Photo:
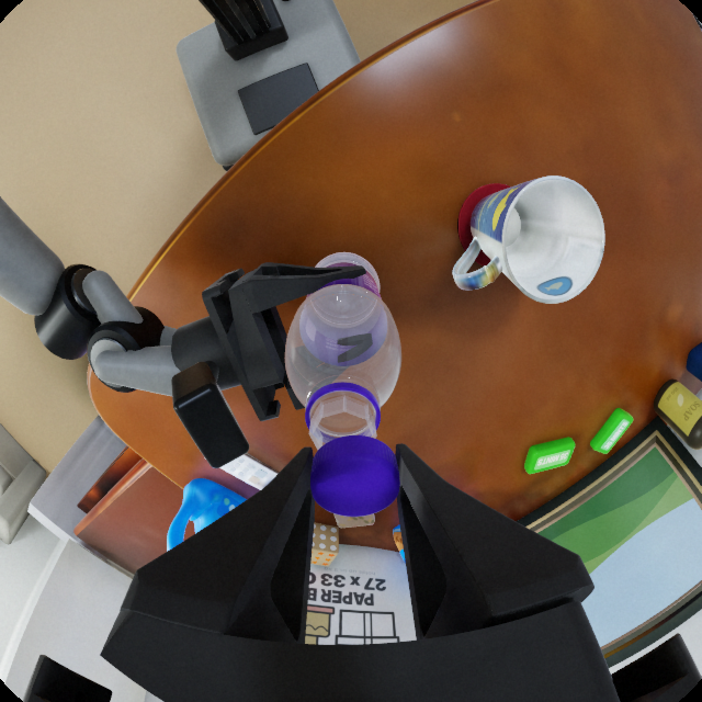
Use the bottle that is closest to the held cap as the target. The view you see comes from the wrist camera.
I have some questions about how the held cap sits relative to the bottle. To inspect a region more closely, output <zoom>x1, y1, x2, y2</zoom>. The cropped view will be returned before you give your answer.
<zoom>280, 360, 450, 530</zoom>
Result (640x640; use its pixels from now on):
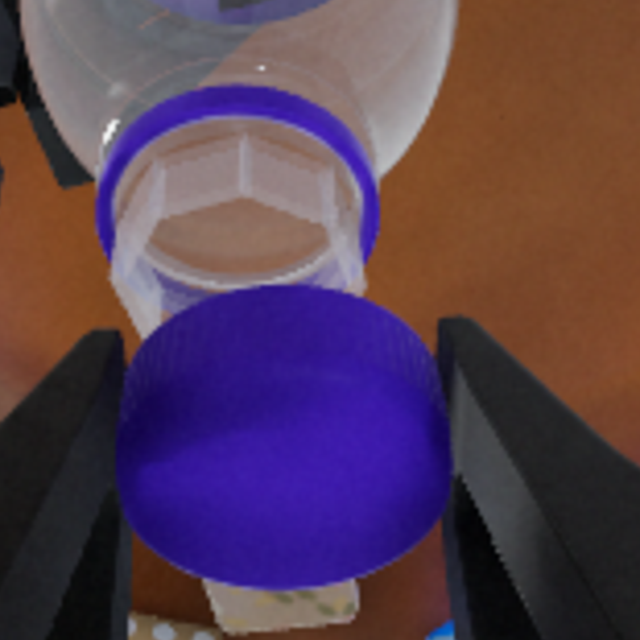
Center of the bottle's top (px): [238, 286]
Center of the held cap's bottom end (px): [281, 405]
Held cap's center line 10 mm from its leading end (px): [284, 483]
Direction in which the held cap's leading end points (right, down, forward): [-0.02, -0.40, 0.92]
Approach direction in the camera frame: [-0.02, -0.45, 0.89]
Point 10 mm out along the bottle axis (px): [237, 359]
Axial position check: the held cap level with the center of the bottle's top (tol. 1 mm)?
No
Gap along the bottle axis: 10.2 mm
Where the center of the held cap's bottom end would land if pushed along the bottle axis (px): [279, 330]
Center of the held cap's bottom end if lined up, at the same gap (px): [237, 361]
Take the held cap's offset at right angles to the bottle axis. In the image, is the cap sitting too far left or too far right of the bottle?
Right
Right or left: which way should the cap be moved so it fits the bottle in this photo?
left
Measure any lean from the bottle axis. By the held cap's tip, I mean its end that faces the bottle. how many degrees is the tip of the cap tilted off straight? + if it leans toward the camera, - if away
-3°
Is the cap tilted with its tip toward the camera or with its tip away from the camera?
It's tilted 3° with its tip away from the camera.
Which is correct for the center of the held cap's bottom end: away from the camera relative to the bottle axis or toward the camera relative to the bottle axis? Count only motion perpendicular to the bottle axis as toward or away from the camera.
Away
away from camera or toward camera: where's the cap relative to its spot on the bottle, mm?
away from camera, 5.9 mm
